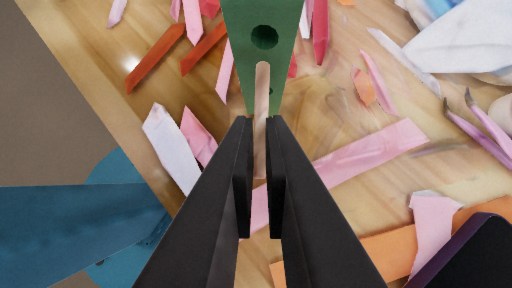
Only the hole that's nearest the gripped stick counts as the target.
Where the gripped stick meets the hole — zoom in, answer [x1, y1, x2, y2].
[200, 0, 330, 130]
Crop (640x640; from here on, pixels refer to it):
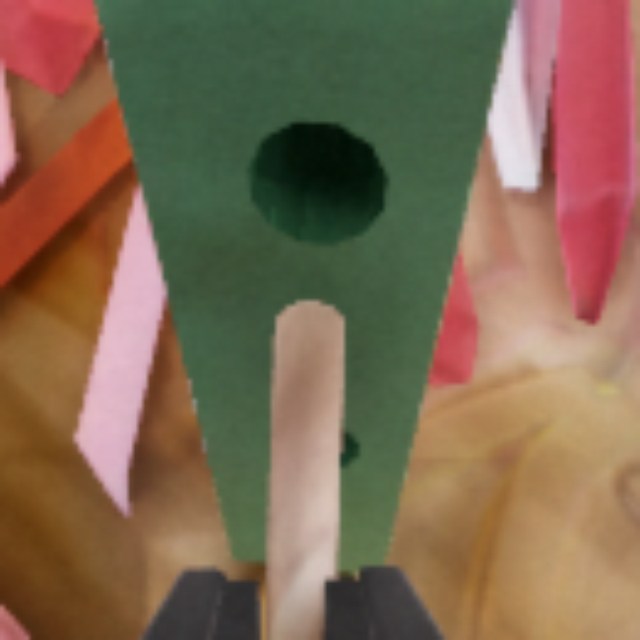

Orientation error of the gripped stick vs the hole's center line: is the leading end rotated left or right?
left

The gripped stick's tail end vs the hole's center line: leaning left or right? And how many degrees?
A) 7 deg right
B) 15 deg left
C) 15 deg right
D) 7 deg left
A

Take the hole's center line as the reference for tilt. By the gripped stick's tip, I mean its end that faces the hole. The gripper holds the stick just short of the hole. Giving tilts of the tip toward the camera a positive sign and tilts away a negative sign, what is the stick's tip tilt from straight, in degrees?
+12°

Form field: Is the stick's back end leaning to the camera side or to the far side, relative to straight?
The back end leans 12° to the far side.

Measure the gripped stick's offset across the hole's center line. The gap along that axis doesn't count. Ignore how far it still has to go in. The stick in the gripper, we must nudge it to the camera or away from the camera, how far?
To the camera, 6.2 mm.
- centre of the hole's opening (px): (317, 188)
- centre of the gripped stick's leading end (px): (310, 316)
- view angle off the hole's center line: 44 deg
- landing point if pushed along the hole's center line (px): (321, 243)
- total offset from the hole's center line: 6.4 mm
